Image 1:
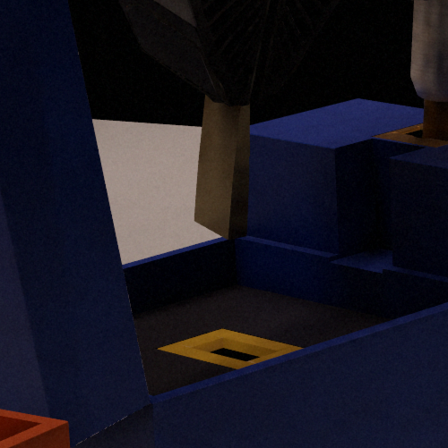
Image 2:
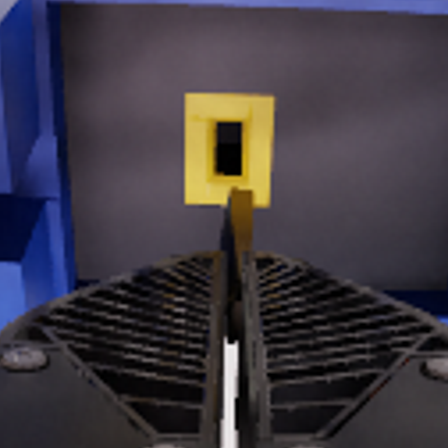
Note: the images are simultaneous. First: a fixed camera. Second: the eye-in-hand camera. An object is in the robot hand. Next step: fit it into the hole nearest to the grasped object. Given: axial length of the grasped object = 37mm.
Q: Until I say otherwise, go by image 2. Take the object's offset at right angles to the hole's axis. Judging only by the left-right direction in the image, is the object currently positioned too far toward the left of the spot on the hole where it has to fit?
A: No

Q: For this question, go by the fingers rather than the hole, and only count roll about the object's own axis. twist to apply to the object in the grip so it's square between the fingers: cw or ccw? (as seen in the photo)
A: ccw

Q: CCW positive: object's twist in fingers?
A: -8.6°

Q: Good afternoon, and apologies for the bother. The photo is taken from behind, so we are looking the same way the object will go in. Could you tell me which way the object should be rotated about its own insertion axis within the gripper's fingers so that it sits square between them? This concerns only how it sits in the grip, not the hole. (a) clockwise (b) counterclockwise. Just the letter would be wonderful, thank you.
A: b

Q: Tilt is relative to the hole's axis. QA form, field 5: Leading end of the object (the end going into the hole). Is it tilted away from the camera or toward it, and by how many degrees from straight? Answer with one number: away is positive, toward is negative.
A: 9.2°

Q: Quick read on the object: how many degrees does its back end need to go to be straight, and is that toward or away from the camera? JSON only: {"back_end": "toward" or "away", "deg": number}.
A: {"back_end": "away", "deg": 9.2}

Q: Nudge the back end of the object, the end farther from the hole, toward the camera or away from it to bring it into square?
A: Away from it

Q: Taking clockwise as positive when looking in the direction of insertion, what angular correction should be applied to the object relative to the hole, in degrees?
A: -8.0°

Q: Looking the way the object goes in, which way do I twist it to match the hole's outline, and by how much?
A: Counterclockwise, 8.0°
